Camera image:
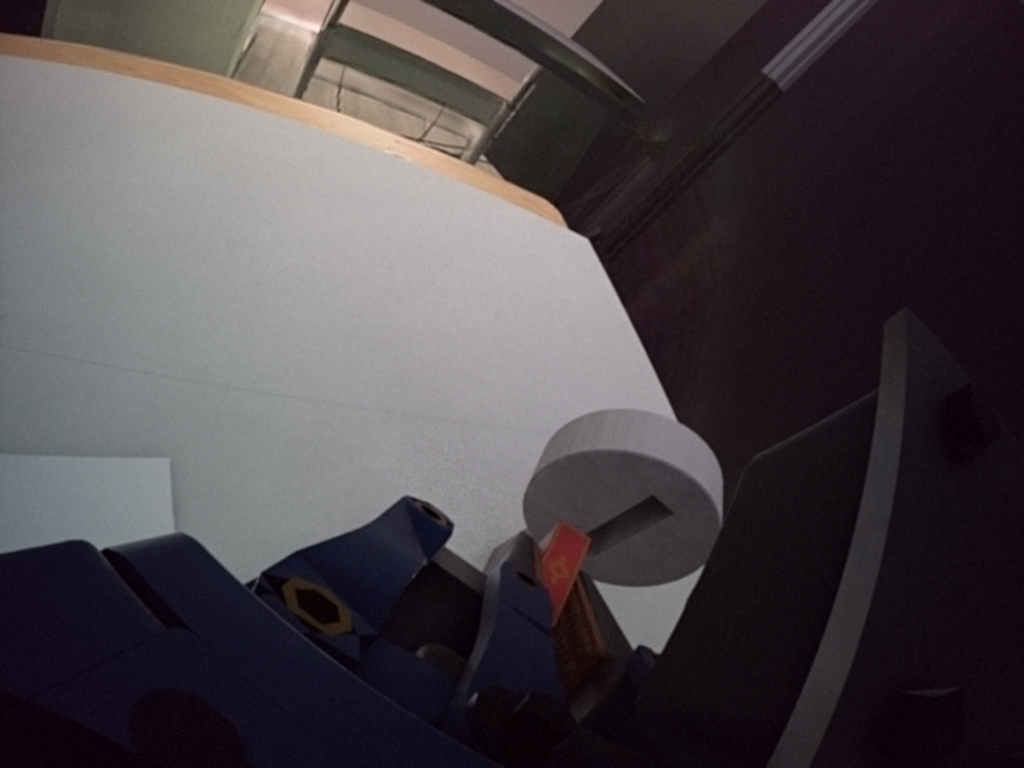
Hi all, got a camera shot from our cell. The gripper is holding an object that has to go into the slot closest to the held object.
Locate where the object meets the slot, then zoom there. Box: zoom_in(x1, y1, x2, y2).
zoom_in(400, 340, 700, 640)
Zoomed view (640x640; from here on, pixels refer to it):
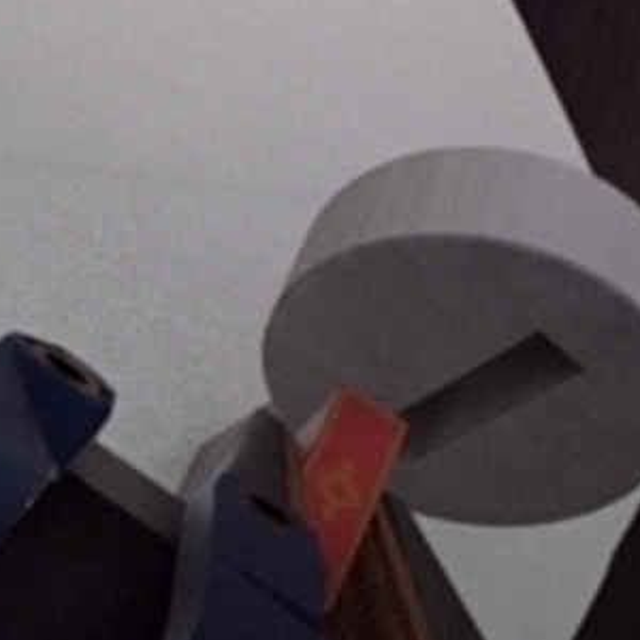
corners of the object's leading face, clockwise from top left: (344, 382), (409, 424), (267, 557), (212, 523)
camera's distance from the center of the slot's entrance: 18.4 cm
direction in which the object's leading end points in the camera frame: [0.38, -0.43, 0.82]
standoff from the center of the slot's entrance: 34.1 mm
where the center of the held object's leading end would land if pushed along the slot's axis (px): (361, 320)

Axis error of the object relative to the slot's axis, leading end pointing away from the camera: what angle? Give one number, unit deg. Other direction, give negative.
5

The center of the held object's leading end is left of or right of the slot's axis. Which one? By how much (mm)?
21.5 mm left

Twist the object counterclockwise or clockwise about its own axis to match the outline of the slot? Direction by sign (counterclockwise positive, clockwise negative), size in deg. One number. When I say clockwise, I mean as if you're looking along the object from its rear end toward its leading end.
-12

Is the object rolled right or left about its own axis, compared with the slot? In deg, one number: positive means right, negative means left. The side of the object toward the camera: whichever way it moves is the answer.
-12

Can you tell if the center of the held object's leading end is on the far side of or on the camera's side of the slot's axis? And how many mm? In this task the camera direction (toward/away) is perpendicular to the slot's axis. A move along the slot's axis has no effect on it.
13.1 mm to the camera's side

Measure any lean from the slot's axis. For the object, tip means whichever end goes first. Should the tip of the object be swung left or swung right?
It should be swung left.

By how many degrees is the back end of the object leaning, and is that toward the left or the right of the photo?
4°, toward the left.
